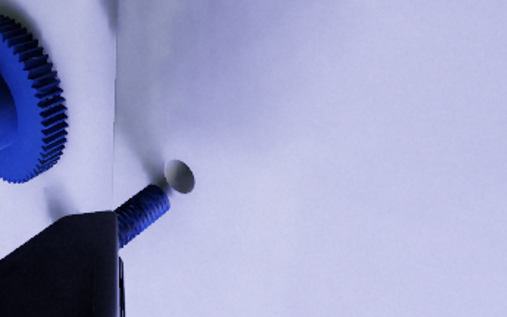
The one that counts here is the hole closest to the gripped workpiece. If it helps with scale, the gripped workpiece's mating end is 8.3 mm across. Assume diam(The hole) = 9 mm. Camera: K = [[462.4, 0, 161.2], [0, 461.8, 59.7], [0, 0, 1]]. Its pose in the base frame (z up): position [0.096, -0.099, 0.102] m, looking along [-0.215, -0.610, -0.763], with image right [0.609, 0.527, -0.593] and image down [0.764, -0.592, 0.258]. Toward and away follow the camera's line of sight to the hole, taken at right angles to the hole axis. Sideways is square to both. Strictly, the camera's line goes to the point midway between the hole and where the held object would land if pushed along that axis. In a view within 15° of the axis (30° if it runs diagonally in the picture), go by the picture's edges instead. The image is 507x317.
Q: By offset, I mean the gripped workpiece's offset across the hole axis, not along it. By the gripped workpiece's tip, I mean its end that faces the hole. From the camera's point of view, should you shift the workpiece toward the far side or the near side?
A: The near side
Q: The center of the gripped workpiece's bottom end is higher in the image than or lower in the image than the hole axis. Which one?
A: lower
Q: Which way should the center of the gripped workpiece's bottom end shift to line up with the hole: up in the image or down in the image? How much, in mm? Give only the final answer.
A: up, 0.8 mm
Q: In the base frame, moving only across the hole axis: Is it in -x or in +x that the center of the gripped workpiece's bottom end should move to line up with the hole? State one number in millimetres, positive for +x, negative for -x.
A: -0.9
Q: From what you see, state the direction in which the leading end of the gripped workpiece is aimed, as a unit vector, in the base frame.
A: [0.01, 0.21, -0.98]
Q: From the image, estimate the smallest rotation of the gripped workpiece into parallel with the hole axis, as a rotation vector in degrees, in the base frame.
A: [-12, 0, 0]
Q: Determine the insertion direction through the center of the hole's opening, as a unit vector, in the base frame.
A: [0.00, 0.00, -1.00]
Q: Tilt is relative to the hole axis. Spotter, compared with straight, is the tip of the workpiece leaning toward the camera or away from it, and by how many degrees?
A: Toward the camera, 12°
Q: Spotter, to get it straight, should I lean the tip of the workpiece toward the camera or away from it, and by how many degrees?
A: Away from the camera, 12°
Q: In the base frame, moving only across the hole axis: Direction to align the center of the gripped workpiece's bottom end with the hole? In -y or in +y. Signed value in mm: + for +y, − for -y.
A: 7.6
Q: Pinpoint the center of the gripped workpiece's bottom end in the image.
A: (158, 197)
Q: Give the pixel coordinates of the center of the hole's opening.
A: (178, 176)
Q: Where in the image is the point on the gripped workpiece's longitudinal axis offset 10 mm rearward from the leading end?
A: (129, 220)
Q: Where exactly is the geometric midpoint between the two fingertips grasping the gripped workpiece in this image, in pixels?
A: (91, 241)
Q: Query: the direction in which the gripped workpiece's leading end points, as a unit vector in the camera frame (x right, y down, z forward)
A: [0.69, -0.37, 0.62]
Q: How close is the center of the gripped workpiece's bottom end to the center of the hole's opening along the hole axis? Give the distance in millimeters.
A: 2.7 mm
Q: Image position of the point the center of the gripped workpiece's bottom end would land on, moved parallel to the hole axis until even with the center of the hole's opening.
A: (164, 192)
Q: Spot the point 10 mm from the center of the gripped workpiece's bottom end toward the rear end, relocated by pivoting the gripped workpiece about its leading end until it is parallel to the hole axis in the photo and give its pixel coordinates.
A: (133, 217)
